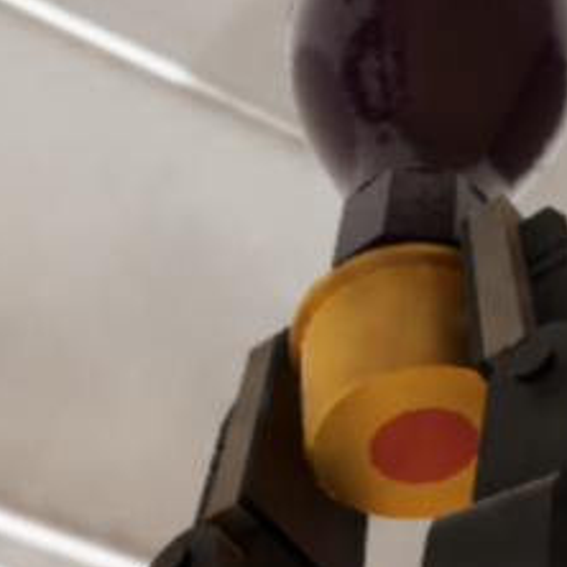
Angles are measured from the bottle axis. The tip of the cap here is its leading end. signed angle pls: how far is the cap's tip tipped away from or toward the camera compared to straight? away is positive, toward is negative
+2°
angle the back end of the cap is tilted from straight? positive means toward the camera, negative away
+2°
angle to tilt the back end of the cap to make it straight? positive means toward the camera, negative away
-2°
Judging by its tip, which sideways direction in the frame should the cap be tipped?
Right
